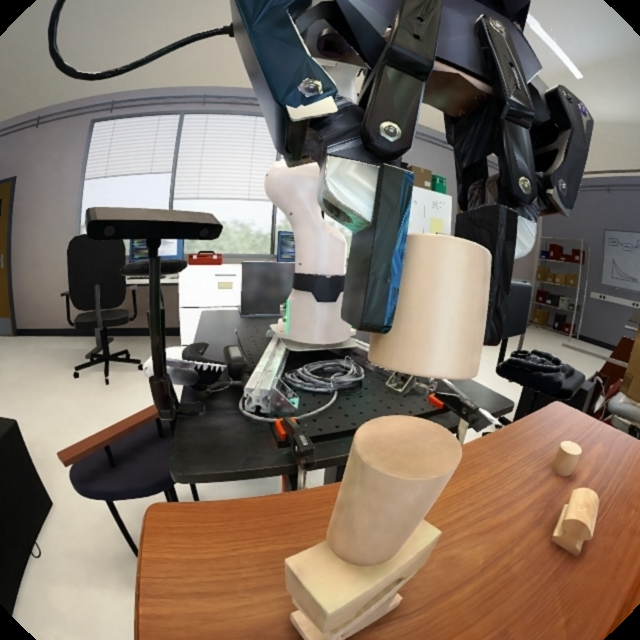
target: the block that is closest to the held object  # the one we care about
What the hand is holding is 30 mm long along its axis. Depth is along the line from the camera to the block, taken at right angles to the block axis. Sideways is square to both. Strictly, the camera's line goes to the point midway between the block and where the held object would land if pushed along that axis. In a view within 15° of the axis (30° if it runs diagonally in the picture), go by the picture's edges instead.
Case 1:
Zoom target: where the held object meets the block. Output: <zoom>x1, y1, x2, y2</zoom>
<zoom>170, 160, 520, 510</zoom>
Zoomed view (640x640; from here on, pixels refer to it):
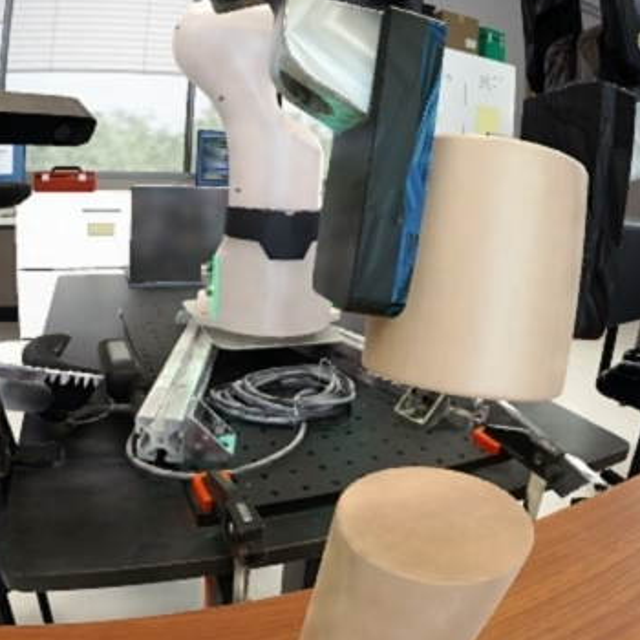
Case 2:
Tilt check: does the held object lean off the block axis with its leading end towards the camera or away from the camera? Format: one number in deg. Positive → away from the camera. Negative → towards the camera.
-11
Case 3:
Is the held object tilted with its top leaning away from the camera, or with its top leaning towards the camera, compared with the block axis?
away
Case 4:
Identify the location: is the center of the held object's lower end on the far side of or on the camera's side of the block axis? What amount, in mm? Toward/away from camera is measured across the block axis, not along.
far side, 0.6 mm
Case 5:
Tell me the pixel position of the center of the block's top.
(437, 514)
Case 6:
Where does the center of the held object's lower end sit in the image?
(462, 378)
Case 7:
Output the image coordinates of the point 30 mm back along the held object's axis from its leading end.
(487, 163)
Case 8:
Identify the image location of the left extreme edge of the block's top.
(338, 494)
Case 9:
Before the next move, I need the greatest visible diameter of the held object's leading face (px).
203 px
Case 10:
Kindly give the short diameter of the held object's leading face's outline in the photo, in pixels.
32 px
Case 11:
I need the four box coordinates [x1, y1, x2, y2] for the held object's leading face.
[361, 359, 562, 403]
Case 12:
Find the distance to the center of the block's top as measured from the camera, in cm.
8.6 cm
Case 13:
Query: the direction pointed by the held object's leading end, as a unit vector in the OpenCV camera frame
[-0.12, 0.99, 0.04]
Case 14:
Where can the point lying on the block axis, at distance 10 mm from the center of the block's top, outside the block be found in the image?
(449, 458)
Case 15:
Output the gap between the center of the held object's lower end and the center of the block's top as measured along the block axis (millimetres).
22.3 mm
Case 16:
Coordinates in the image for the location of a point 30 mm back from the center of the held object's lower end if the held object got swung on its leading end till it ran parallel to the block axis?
(487, 157)
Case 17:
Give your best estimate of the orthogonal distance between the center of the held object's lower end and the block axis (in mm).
0.7 mm
